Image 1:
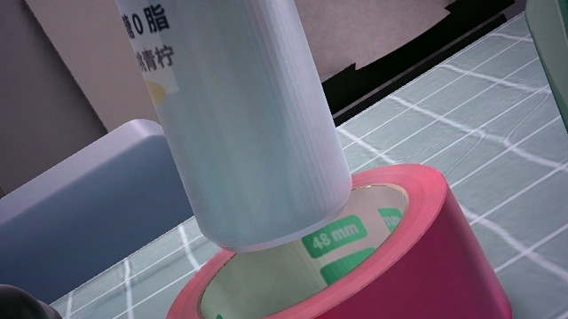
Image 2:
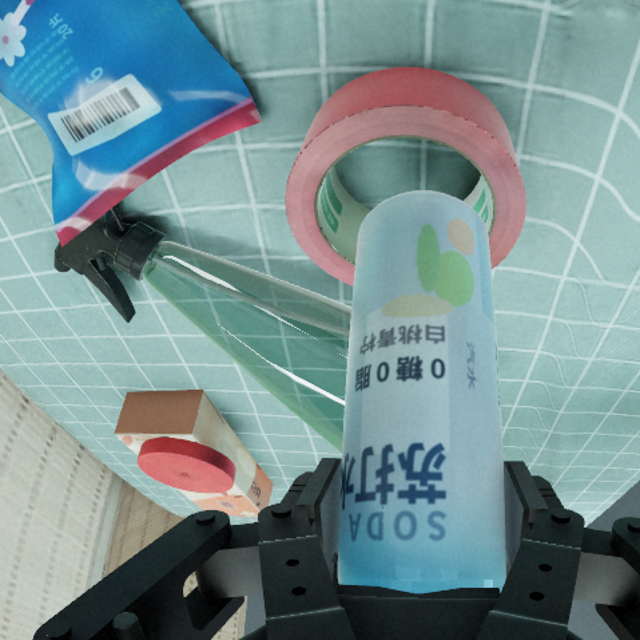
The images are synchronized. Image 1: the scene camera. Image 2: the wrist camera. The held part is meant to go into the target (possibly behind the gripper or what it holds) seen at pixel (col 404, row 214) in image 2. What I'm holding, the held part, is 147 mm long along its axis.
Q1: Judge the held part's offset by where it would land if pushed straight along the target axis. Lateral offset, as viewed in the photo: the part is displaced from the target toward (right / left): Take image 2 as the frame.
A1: Right

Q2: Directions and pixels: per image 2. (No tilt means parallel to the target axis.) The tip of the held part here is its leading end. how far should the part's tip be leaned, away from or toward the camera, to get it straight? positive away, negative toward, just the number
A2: +11°

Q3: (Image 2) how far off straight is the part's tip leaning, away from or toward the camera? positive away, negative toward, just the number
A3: -11°

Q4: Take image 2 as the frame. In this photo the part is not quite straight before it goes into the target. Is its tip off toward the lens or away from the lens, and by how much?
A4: Toward the lens, 11°
